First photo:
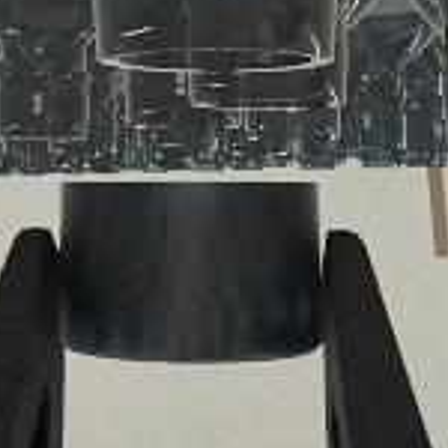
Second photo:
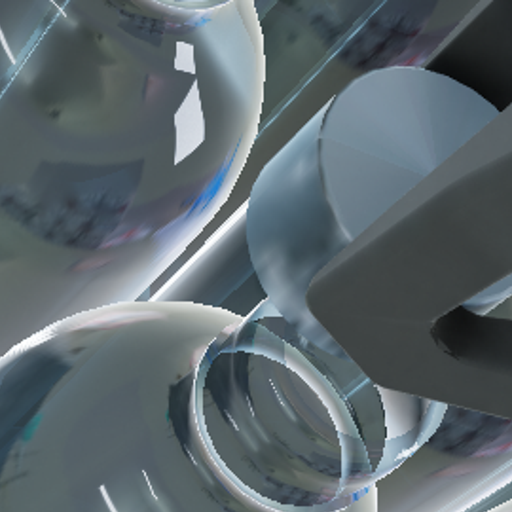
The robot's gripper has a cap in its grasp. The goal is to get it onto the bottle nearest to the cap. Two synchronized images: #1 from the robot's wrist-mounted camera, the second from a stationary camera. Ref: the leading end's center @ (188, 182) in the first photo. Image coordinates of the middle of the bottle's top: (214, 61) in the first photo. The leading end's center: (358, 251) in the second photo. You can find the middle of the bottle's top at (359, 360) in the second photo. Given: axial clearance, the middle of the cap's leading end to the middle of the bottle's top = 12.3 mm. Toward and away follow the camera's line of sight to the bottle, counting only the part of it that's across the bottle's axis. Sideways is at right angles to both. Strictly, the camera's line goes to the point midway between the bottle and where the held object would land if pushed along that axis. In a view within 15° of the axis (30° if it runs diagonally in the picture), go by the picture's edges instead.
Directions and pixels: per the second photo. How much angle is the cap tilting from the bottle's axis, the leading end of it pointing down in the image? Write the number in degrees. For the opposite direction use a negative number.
0

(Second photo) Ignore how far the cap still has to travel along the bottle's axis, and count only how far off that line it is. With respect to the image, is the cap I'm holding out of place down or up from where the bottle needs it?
up

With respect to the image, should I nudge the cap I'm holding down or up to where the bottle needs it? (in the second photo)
down
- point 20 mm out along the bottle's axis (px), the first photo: (216, 260)
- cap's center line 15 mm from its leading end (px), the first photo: (190, 325)
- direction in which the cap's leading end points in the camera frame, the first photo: [0.00, -0.98, 0.21]
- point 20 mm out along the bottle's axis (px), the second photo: (451, 288)
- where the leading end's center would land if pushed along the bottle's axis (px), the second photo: (306, 297)
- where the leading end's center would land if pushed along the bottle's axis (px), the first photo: (188, 69)
